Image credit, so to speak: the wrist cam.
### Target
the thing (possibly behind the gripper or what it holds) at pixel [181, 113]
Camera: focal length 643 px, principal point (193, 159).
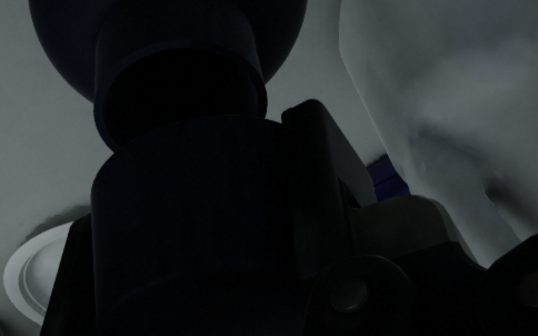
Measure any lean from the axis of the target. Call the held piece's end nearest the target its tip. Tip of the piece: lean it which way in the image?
Right
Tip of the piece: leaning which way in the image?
Left
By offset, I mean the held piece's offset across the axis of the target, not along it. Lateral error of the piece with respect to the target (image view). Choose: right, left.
Right
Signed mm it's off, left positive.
-3.1 mm
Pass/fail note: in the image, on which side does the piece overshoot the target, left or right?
Right
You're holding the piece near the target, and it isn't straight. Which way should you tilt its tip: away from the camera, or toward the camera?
away
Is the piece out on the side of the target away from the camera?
No
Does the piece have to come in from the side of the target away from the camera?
No
